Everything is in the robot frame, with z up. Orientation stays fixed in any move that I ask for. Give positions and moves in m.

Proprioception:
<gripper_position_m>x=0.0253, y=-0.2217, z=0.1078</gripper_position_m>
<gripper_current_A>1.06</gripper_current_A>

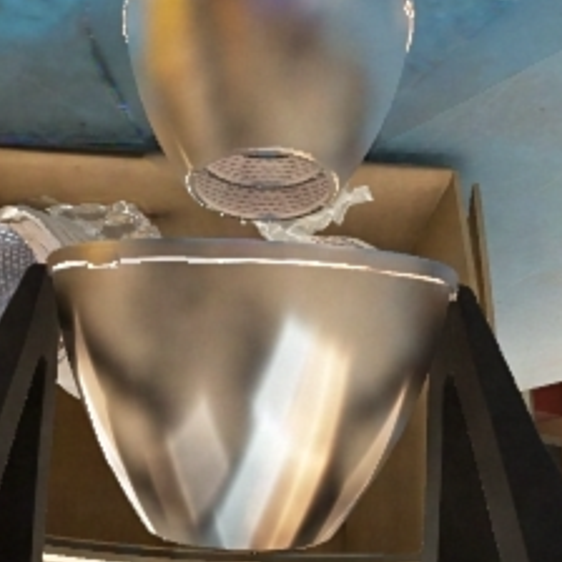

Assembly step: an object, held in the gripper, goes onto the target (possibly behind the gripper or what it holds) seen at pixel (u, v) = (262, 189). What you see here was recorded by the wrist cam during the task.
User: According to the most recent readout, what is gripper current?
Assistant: 1.06 A
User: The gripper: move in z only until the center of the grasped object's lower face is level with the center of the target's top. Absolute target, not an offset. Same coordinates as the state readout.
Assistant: x=0.0253, y=-0.2217, z=0.0821
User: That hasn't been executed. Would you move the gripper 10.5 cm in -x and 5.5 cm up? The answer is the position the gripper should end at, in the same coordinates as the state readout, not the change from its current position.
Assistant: x=-0.0797, y=-0.2217, z=0.1628
